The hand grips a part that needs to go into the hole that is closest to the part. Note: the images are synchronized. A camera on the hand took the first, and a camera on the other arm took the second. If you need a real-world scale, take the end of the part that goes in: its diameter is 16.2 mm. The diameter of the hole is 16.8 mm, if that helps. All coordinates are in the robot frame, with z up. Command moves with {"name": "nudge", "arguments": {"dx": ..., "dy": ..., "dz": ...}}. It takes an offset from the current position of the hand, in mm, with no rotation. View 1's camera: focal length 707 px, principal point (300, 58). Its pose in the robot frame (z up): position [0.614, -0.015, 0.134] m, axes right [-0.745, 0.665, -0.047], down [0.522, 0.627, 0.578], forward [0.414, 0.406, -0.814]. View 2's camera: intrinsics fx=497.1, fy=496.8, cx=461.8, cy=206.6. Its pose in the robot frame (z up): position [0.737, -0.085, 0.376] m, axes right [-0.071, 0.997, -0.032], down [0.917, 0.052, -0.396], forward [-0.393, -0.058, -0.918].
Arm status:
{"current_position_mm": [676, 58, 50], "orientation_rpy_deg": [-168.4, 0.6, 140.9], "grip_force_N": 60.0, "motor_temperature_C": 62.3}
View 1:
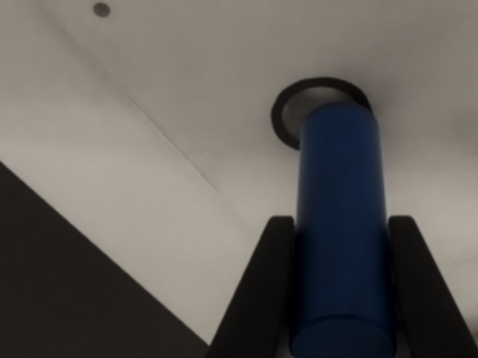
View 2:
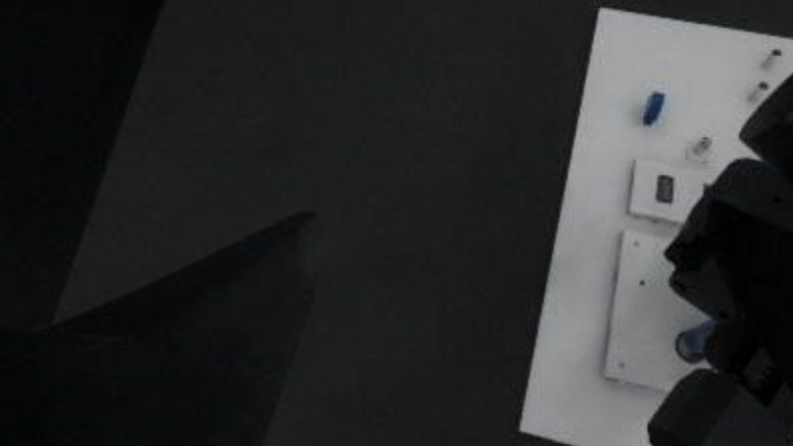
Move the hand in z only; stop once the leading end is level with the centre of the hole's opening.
{"name": "nudge", "arguments": {"dx": 0, "dy": 0, "dz": -6}}
